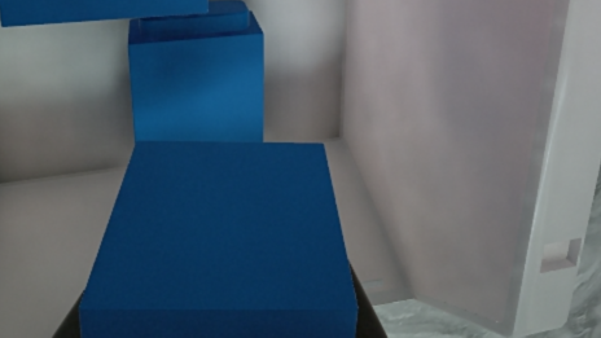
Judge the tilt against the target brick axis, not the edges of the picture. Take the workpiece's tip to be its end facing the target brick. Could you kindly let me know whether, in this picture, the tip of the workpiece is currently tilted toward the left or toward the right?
The tip is tilted toward the right.
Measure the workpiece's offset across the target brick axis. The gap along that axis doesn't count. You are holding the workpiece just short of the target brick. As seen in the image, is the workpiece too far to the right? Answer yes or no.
Yes
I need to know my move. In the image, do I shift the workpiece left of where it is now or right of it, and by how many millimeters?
Left of it, 1.3 mm
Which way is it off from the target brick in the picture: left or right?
Right
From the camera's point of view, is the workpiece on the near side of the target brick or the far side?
The far side.
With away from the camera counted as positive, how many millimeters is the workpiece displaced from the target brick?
2.8 mm
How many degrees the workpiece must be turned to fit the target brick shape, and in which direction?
2° counterclockwise
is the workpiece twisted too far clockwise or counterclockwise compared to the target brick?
clockwise
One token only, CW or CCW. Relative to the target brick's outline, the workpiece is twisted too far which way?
CW
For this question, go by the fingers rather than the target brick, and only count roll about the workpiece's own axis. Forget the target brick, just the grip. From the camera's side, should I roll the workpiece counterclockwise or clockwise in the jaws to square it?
counterclockwise
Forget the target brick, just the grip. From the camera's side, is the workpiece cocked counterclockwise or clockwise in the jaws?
clockwise
